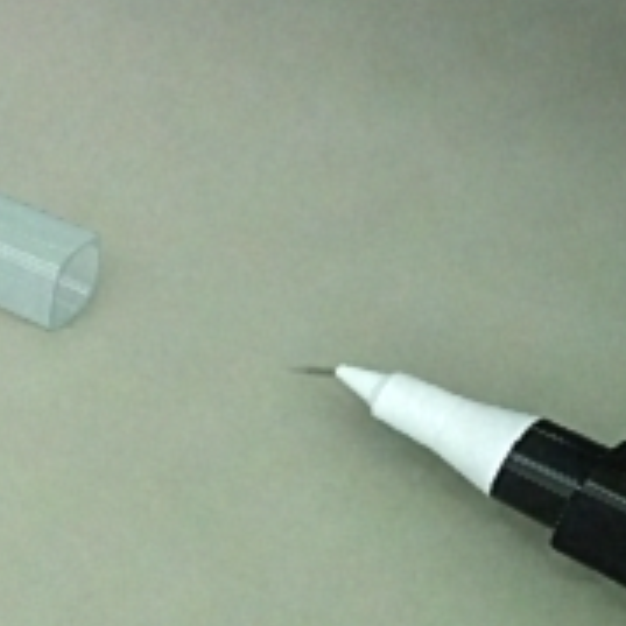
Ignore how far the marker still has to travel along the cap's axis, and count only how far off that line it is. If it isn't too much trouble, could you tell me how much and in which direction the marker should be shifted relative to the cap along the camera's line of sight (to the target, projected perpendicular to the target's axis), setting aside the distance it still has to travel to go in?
3.2 mm away from the camera
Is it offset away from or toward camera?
Toward
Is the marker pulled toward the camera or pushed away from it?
pulled
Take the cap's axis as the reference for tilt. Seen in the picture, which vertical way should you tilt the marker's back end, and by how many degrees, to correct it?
Up, 4°
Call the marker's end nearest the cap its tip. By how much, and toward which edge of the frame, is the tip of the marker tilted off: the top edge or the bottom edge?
4° toward the top edge
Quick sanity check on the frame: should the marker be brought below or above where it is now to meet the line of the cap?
Below
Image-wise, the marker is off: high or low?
High
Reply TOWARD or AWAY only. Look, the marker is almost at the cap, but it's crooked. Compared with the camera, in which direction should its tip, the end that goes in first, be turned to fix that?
TOWARD
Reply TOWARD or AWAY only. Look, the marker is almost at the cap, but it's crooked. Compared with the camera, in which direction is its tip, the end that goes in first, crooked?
AWAY
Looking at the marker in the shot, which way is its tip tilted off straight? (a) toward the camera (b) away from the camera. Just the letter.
b
